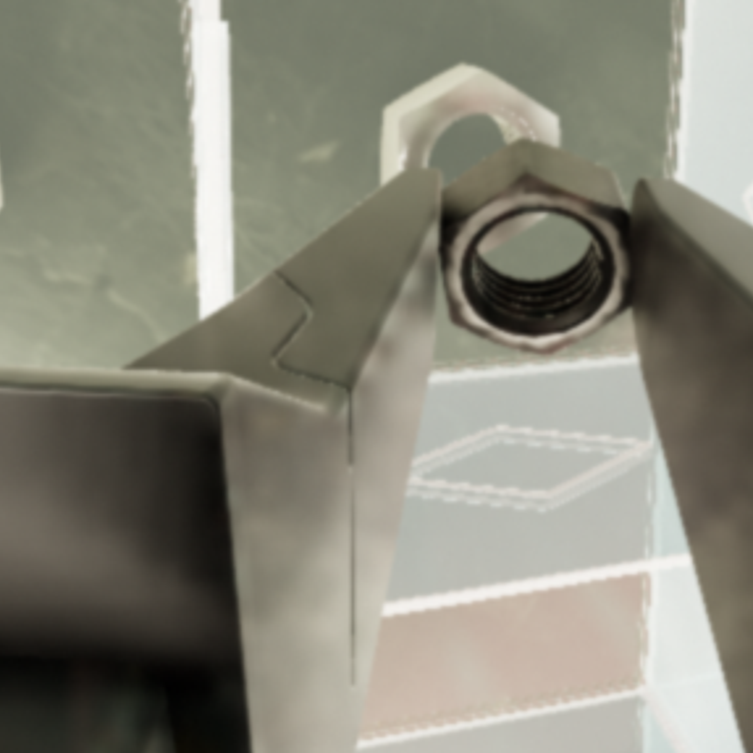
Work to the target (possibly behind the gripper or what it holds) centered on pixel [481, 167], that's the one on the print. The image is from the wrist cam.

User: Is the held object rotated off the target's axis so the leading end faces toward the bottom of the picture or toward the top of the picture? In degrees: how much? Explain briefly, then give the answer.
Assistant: Leading end at (530, 223)
10 mm back along its center line: (536, 267)
If it were straight, that would be at (563, 245)
The difference has a component of 21.8 px toward the bottom of the picture
At about 8.74 px/mm, that's 21.8 / 8.74 = 2.5 mm
Its back end leans asin(2.5 / 10) = 14° that way, so its leading end points toward the top of the picture
Answer: 14 degrees up

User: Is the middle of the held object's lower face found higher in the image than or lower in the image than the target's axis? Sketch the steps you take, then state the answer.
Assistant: Leading end at (530, 223), target at (481, 167)
Gap along the axis ≈ 17.7 mm
Pushed straight on, it lands at (484, 192)
Its miss has a component of 25.2 px toward the bottom of the picture
Scale that way ≈ 7.15 px/mm
Offset = 25.2 / 7.15 = 3.5 mm
Answer: Lower

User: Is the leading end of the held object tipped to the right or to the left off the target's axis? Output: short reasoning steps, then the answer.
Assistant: Leading end at (530, 223)
10 mm back along its center line: (536, 267)
If it were straight, that would be at (563, 245)
The difference has a component of 23.8 px to the left
At about 8.52 px/mm, that's 23.8 / 8.52 = 2.8 mm
Its back end leans asin(2.8 / 10) = 16° that way, so its leading end points to the right
Answer: Right

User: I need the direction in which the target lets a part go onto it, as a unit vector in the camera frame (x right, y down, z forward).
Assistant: [-0.27, -0.21, 0.94]

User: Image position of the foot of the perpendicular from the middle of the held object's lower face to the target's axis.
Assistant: (527, 194)
